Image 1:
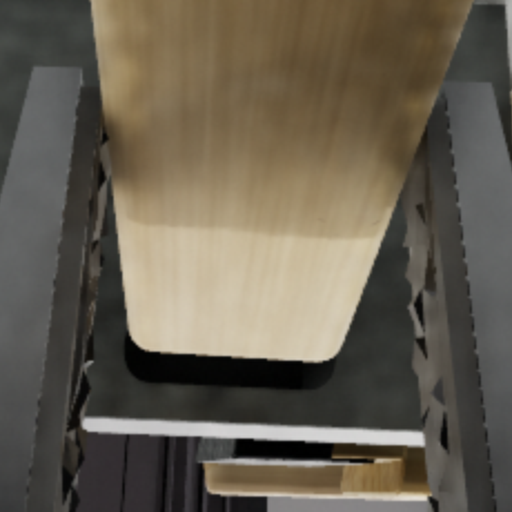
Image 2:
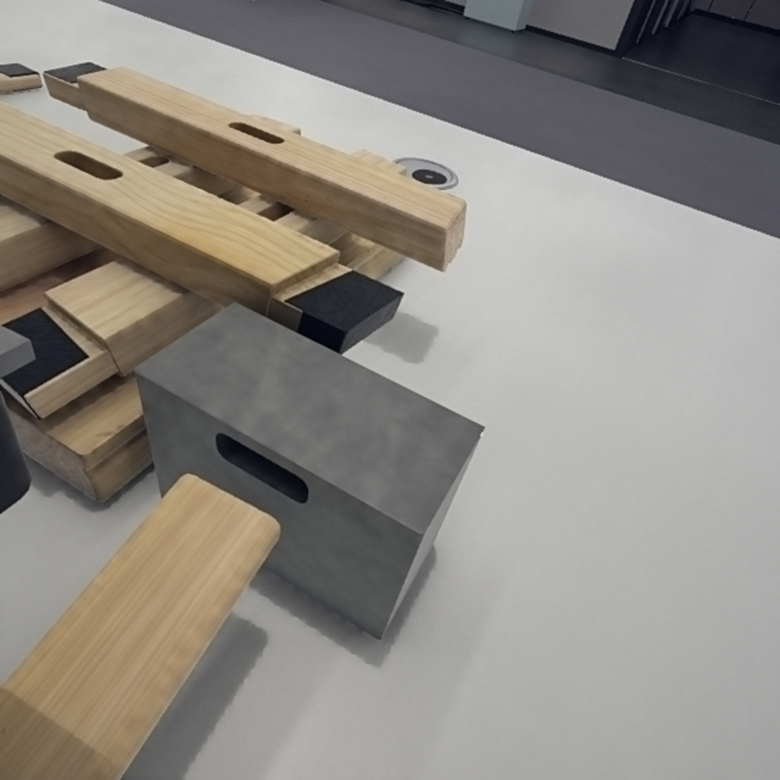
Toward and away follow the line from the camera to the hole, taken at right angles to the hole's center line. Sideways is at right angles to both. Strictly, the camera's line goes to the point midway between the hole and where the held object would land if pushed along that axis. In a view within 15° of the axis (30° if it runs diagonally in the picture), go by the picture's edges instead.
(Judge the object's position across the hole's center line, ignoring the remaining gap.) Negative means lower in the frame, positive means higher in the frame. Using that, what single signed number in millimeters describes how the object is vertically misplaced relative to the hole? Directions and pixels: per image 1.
+1.7 mm
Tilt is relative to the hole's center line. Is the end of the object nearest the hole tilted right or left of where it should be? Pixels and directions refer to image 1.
right
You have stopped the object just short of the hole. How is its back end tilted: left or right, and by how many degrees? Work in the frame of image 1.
Left, 3°
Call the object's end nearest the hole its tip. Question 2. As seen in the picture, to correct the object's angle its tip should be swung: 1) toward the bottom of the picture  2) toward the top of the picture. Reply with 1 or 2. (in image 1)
2
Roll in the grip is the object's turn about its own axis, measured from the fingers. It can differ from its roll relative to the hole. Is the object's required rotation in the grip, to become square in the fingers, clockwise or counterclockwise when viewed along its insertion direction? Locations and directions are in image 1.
Counterclockwise
